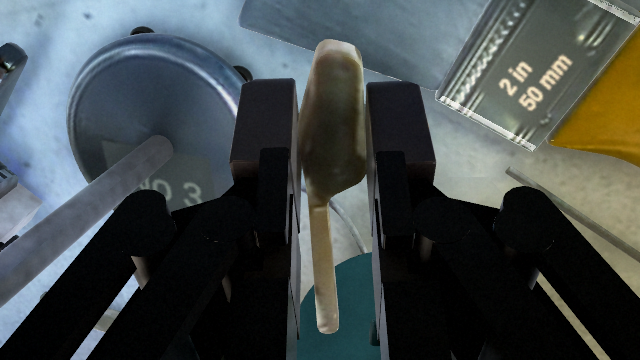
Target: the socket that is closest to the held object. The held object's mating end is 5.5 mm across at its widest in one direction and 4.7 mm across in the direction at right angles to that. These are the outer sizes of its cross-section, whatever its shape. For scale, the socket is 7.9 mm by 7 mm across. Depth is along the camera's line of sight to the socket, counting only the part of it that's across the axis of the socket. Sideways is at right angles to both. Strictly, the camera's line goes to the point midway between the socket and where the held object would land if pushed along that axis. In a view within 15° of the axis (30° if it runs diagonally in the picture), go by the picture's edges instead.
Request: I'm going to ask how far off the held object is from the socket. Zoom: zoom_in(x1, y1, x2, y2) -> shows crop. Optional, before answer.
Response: zoom_in(270, 150, 480, 360)
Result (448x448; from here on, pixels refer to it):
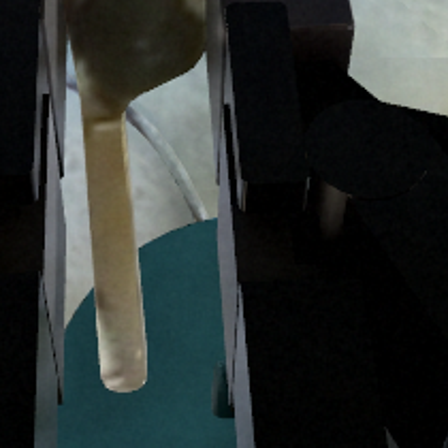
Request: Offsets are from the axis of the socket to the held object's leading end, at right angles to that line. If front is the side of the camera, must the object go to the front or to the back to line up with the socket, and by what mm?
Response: To the back, 7 mm.
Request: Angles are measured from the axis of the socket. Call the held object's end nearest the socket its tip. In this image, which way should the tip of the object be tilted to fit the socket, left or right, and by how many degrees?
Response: Right, 14 degrees
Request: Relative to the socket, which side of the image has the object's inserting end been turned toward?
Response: Left
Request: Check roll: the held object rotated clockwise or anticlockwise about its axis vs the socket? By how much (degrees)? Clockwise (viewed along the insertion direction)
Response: 9° anticlockwise
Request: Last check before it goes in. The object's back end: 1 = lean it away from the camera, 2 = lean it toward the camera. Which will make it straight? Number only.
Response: 2
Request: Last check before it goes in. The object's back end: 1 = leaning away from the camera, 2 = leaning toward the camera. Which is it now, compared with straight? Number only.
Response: 1
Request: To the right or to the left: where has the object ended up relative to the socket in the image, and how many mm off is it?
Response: To the left, 11 mm
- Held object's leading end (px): [124, 373]
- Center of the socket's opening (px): [239, 388]
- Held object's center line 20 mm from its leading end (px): [114, 238]
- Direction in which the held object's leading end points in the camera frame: [0.06, 0.79, 0.62]
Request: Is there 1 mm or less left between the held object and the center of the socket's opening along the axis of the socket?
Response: No
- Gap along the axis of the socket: 30 mm
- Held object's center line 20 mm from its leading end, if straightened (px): [76, 283]
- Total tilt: 17°
